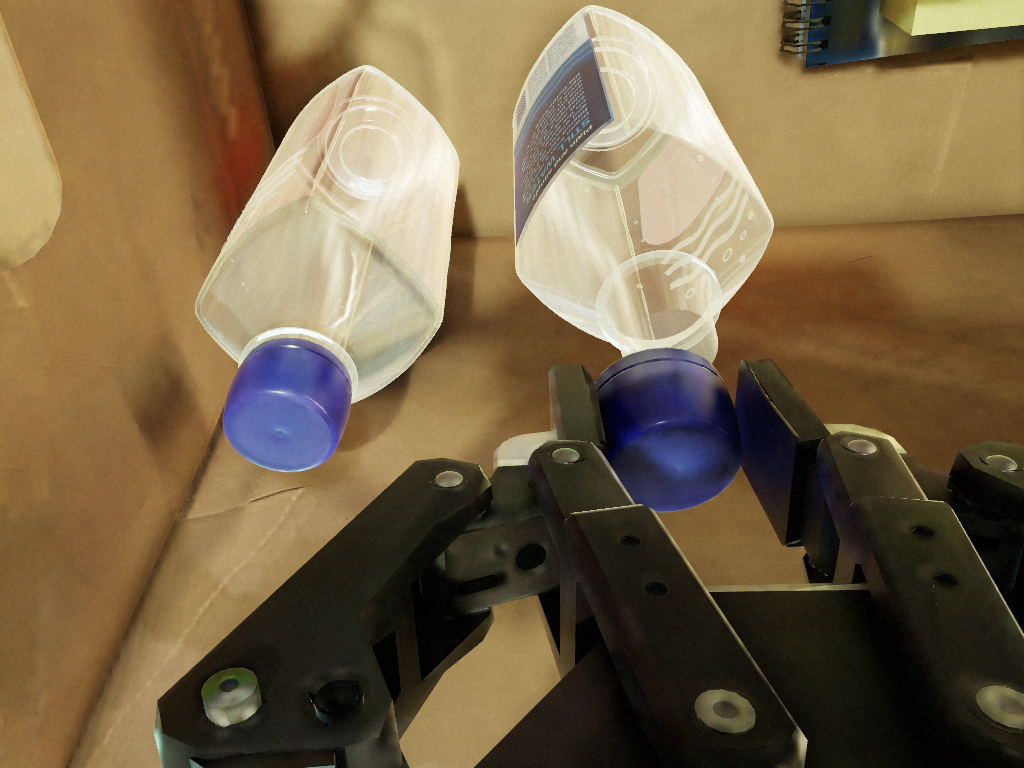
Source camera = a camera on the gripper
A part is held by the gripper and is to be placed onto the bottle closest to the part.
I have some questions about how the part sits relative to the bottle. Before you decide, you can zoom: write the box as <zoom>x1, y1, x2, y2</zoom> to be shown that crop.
<zoom>500, 220, 750, 470</zoom>
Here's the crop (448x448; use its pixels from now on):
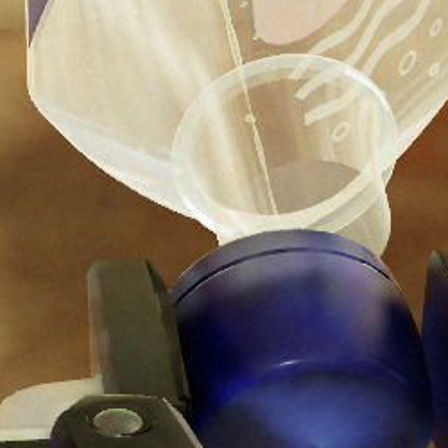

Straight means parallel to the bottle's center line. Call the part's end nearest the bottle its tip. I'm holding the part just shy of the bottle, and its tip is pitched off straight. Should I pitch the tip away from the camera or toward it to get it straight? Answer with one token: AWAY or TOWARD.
AWAY

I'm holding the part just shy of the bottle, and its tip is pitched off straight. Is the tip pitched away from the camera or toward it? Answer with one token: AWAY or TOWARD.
TOWARD

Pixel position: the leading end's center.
(277, 317)

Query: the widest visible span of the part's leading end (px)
246

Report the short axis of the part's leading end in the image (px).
173

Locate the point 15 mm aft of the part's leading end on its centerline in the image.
(297, 406)

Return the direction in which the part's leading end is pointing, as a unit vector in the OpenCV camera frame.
[-0.02, -0.67, 0.74]

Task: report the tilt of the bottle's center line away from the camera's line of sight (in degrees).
38

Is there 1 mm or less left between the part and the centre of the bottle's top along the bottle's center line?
No

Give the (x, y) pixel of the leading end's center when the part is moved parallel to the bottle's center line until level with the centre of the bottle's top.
(258, 232)

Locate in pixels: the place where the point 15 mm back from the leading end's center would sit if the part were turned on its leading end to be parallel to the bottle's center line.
(296, 400)
